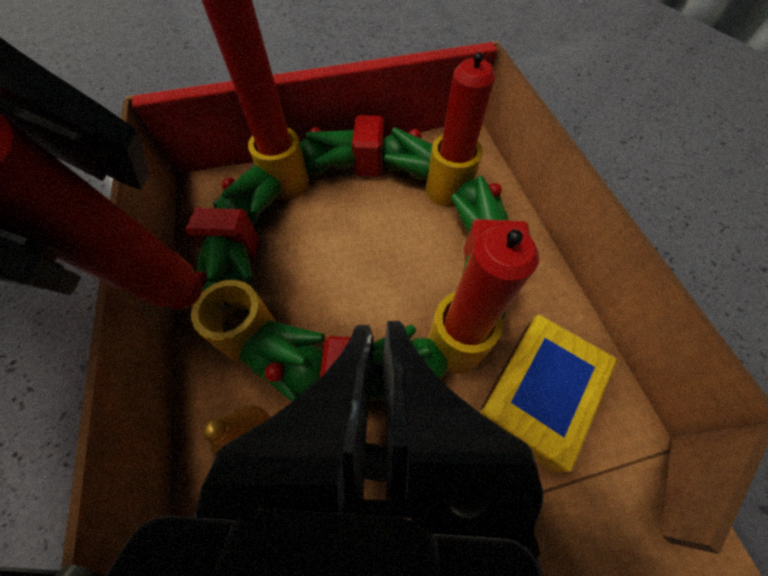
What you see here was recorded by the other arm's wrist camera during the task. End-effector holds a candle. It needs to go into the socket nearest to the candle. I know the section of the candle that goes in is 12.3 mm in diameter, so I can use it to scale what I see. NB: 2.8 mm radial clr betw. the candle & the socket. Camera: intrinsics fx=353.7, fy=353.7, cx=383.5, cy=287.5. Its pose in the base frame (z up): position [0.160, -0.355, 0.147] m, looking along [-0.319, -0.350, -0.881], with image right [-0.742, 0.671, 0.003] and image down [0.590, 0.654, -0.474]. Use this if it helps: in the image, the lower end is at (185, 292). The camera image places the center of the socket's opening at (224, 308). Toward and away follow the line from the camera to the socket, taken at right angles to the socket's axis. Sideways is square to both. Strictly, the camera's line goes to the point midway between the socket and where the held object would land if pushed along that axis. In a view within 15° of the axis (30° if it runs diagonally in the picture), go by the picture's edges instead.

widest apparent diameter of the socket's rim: 55 px
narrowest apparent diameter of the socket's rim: 43 px
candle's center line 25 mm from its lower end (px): (135, 261)
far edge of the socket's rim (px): (209, 293)
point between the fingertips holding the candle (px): (102, 216)
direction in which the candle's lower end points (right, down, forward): [-0.01, 0.33, 0.94]
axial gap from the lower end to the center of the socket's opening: 12.6 mm
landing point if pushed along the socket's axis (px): (202, 308)

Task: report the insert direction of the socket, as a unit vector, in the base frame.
[0.00, 0.00, -1.00]

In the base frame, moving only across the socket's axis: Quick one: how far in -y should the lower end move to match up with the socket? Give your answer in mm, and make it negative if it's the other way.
-5.5

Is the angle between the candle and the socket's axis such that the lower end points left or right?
right

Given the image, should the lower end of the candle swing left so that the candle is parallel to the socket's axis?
yes

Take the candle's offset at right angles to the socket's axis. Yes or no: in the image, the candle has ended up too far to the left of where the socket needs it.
Yes

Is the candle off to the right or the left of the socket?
It's off to the left.

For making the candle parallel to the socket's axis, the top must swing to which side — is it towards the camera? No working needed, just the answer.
no

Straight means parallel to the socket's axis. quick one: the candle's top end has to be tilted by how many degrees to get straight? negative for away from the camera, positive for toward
-6°

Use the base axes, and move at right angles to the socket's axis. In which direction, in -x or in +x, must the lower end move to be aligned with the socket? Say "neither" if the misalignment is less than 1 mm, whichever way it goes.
-x

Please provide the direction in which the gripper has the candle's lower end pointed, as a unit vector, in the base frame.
[-0.09, -0.12, -0.99]
